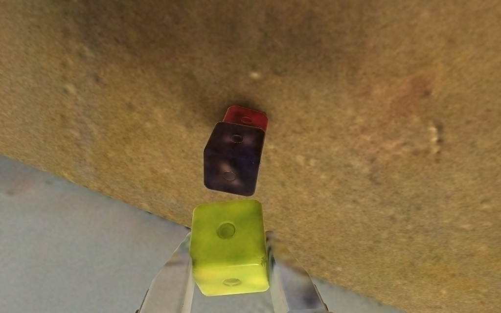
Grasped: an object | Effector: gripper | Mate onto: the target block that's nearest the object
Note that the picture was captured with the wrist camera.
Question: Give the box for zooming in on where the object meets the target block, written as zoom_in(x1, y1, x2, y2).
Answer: zoom_in(140, 93, 360, 313)
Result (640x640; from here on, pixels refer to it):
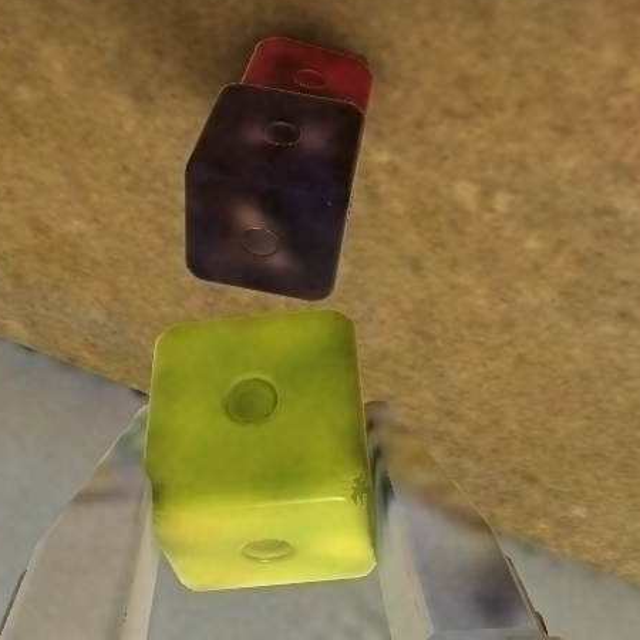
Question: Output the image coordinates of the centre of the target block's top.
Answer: (259, 243)
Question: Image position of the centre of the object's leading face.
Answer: (266, 363)
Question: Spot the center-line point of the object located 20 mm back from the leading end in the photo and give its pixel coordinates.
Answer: (267, 461)
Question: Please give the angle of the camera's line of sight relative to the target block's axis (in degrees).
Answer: 47
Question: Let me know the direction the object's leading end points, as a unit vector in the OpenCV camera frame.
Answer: [-0.05, -0.72, 0.70]
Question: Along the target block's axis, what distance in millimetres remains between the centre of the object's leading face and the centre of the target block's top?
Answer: 31.5 mm
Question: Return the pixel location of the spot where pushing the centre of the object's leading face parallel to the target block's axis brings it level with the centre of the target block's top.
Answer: (296, 248)
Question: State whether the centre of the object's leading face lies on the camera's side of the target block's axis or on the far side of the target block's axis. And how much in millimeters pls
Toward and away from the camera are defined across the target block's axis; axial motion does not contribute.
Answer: 1.9 mm to the camera's side
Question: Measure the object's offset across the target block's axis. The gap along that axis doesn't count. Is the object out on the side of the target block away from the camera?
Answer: No
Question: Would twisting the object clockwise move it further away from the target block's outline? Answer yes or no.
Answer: No
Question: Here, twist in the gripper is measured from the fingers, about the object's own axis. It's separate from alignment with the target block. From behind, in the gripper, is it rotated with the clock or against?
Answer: against
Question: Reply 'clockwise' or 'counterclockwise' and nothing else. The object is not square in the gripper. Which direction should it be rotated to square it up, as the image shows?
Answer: clockwise
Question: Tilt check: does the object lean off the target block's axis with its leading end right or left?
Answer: Left
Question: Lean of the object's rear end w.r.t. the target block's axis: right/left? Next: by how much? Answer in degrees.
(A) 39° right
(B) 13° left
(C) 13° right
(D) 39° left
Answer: C
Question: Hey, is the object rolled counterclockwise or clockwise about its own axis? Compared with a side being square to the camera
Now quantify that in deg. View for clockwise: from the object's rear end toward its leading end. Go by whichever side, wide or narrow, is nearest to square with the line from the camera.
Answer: 8° counterclockwise
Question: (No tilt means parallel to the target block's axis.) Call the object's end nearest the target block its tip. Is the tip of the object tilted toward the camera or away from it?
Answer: toward
